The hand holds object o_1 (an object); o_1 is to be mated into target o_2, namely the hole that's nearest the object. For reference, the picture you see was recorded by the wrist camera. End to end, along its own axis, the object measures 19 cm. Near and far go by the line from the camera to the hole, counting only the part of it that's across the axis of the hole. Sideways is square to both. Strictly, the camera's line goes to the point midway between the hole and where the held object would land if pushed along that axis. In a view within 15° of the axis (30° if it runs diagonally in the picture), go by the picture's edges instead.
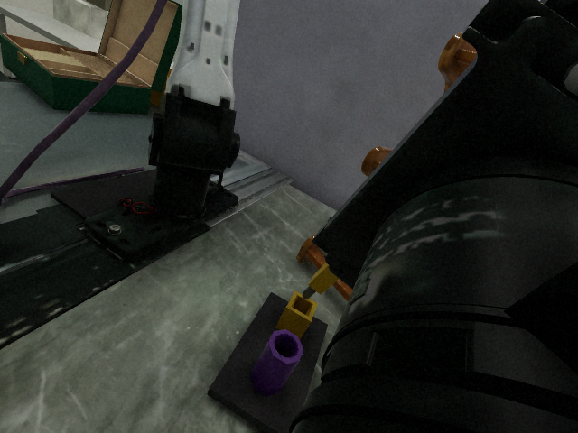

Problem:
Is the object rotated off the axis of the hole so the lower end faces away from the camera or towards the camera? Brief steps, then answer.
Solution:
If it were straight, the object would be seen about 49° from end-on
It's seen about 42° from end-on
Its upper end leans 49 - 42 = 7° towards the camera, so its lower end points away from the camera
=> Away

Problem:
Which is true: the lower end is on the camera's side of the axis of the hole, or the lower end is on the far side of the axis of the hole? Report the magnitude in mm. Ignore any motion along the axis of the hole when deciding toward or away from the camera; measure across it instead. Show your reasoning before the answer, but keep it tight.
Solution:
Lower end at [304, 296], hole at [302, 305]
Gap along the axis ≈ 9.9 mm
Pushed straight in, it lands at [300, 303]
Its miss has a component of 0.7 px away from the camera
Scale that way ≈ 0.74 px/mm
Offset = 0.7 / 0.74 = 0.9 mm
=> 0.9 mm to the far side
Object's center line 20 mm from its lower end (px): [315, 285]
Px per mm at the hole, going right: 1.1
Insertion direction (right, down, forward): [-0.35, 0.80, 0.48]
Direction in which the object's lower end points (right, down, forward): [-0.46, 0.64, 0.61]
